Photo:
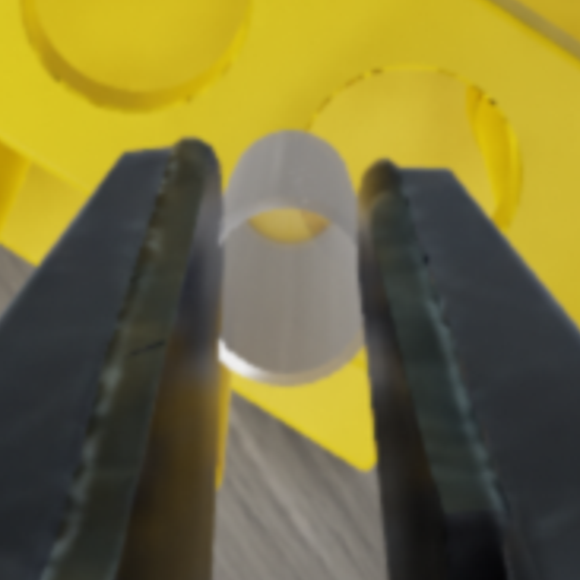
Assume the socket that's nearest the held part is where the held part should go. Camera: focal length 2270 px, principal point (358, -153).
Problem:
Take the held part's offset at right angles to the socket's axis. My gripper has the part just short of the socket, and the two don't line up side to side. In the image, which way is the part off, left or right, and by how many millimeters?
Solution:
Left, 11.5 mm

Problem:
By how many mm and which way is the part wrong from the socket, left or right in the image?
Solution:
11.5 mm left

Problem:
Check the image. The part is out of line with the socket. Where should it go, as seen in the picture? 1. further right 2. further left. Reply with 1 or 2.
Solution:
1

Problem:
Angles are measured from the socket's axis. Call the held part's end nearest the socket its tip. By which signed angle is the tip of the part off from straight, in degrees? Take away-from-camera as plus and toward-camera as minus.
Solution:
+12°

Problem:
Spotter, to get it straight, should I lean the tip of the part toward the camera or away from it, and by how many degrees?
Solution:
Toward the camera, 12°

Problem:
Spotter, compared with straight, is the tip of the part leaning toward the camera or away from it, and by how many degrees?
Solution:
Away from the camera, 12°

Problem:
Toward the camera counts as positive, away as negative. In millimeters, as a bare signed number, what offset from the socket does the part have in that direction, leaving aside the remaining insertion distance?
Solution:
1.2

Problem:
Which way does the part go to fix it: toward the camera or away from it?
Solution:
Away from the camera, 1.2 mm.

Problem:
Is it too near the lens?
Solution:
Yes
